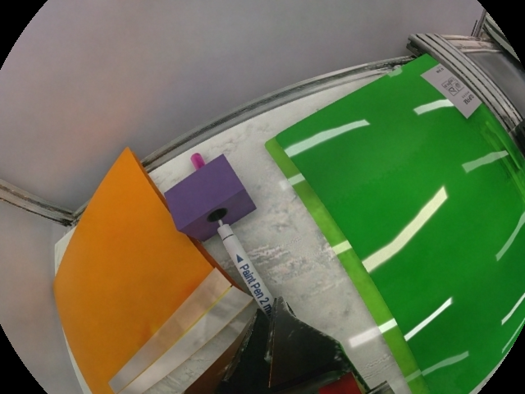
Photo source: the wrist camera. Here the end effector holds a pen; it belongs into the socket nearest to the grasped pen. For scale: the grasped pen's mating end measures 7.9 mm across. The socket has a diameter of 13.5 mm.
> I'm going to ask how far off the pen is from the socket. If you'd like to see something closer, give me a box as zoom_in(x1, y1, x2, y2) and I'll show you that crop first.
zoom_in(200, 180, 300, 280)
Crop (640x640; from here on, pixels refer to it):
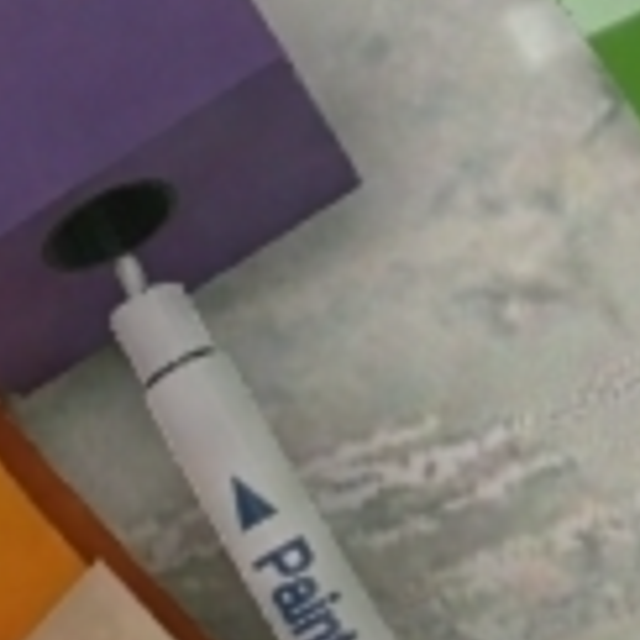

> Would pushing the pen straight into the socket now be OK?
Not yet. Tilt the pen's back end 5 degrees toward the viewer, pivoting on its leading end. Then guide it straight in.
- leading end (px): x=121, y=257
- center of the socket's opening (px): x=111, y=227
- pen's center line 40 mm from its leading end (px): x=317, y=609
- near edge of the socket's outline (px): x=97, y=199
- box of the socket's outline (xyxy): [50, 186, 170, 265]
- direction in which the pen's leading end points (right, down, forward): [-0.51, -0.79, 0.34]
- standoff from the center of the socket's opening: 3.6 mm
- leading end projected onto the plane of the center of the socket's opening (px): x=106, y=229
